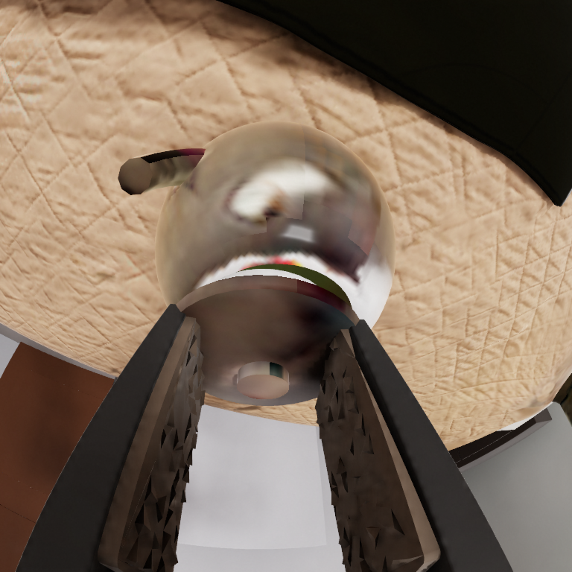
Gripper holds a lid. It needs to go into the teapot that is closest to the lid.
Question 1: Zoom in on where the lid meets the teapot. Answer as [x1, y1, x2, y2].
[0, 170, 350, 520]
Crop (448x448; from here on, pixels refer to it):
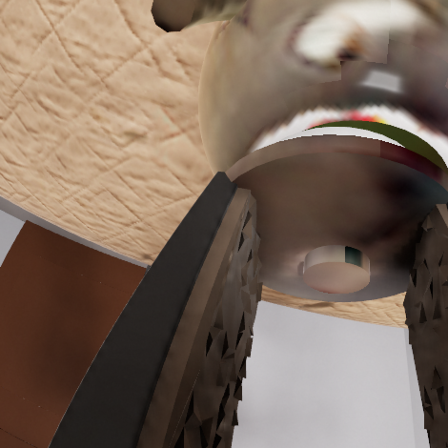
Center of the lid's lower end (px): (339, 199)
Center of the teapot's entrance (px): (354, 201)
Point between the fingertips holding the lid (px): (337, 252)
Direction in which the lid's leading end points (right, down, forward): [-0.02, -0.65, 0.76]
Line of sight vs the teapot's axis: 48°
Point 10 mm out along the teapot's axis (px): (355, 241)
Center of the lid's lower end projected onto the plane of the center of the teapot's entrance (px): (339, 193)
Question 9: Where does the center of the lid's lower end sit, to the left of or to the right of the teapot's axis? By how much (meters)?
Left, 0.003 m
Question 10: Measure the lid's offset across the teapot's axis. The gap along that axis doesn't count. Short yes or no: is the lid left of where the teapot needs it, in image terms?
Yes
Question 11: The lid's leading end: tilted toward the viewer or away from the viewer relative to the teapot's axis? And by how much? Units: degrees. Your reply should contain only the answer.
Toward, 1°
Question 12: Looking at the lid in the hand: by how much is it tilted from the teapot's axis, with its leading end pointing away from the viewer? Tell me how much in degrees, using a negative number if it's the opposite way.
-1
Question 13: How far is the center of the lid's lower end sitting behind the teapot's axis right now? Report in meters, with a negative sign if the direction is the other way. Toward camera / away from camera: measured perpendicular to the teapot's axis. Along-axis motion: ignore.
-0.002
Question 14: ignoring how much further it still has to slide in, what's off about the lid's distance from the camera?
it's too close
